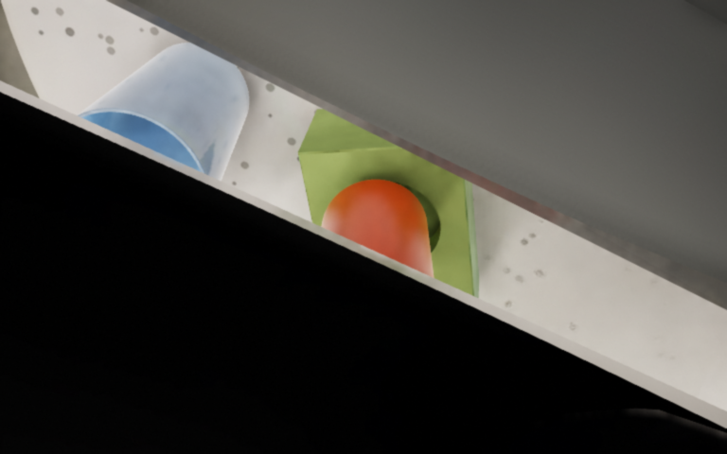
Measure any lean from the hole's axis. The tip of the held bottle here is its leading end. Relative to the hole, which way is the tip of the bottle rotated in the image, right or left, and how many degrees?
Left, 8.7 degrees
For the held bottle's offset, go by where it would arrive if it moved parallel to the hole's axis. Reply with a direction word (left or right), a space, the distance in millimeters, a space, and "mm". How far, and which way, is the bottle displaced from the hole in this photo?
left 4.2 mm
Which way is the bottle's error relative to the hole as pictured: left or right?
Left
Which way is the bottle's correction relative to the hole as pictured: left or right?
Right
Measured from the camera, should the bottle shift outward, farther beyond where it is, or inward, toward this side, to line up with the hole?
Outward
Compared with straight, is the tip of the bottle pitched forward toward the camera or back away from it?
The tip is pitched back away from the camera.
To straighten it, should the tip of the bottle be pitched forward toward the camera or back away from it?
The tip should be pitched forward toward the camera.
